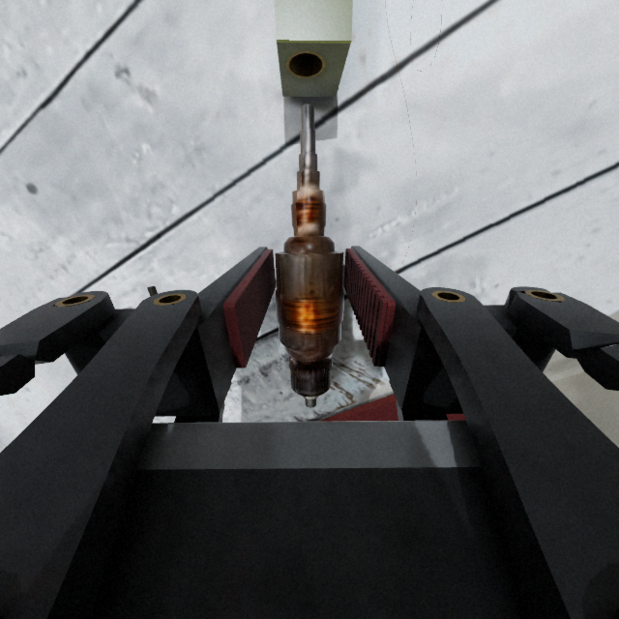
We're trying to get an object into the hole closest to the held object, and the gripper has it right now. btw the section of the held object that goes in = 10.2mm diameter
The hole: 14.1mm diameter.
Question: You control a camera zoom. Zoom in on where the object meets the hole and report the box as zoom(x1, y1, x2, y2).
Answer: zoom(210, 0, 420, 210)
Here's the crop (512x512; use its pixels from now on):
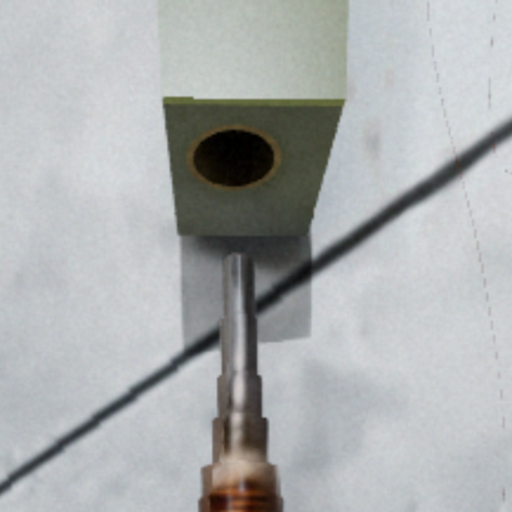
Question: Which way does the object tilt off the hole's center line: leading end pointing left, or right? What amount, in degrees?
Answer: 0°
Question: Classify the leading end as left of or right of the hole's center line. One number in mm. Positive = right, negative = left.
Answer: +0.5
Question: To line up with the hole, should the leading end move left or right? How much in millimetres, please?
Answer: 0.5 mm left
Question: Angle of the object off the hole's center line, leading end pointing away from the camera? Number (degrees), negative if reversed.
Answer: +1
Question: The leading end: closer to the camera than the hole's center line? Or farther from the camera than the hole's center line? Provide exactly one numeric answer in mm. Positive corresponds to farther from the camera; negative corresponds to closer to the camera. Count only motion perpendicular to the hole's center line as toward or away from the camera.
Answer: -6.7
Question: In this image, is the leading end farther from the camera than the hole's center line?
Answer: No
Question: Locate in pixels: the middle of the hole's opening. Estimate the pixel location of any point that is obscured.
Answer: (233, 160)
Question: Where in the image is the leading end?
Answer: (238, 259)
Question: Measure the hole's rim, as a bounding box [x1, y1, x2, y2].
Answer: [193, 129, 274, 186]
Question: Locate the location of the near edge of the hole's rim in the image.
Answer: (233, 129)
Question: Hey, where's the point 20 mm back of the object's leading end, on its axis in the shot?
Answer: (240, 393)
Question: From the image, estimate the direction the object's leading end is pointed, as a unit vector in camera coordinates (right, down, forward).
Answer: [-0.01, -0.96, -0.30]
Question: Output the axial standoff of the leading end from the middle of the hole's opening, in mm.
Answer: 17.0
